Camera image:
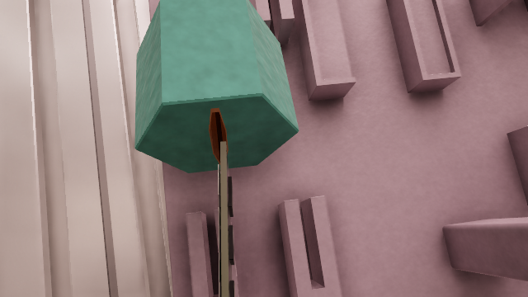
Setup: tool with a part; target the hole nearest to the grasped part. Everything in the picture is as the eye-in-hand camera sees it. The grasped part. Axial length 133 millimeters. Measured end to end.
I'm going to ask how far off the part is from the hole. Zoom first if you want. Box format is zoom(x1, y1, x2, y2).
zoom(100, 67, 330, 297)
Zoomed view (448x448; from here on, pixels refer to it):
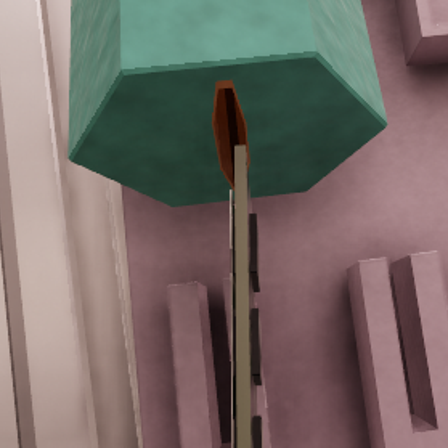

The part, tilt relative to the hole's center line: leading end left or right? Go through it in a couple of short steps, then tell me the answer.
Leading end at (245, 189)
30 mm back along its center line: (248, 387)
If it were straight, that would be at (266, 384)
The difference has a component of 18.3 px left
At about 7.24 px/mm, that's 18.3 / 7.24 = 2.5 mm
Its back end leans asin(2.5 / 30) = 5° that way, so its leading end points right
Answer: Right

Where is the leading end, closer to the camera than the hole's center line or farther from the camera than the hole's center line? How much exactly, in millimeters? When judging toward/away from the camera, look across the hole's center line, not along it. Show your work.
Leading end at (245, 189), hole at (232, 144)
Gap along the axis ≈ 6.6 mm
Pushed straight in, it lands at (241, 152)
Its miss has a component of 9.2 px farther from the camera
Scale that way ≈ 2.96 px/mm
Offset = 9.2 / 2.96 = 3.1 mm
Answer: 3.1 mm farther

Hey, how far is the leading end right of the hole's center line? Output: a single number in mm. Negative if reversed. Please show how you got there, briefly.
Leading end at (245, 189), hole at (232, 144)
Gap along the axis ≈ 6.6 mm
Pushed straight in, it lands at (241, 152)
Its miss has a component of 8.3 px right
Scale that way ≈ 6.28 px/mm
Offset = 8.3 / 6.28 = 1.3 mm
Answer: 1.3

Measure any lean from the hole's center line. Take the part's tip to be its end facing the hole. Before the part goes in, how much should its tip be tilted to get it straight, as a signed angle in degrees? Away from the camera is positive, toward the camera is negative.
+2°

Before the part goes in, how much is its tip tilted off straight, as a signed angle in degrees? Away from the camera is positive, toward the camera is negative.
-2°

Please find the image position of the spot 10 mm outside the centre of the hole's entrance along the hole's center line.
(238, 201)

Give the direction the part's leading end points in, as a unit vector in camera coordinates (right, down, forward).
[-0.06, -0.91, 0.42]

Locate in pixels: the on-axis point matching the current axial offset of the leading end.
(236, 181)
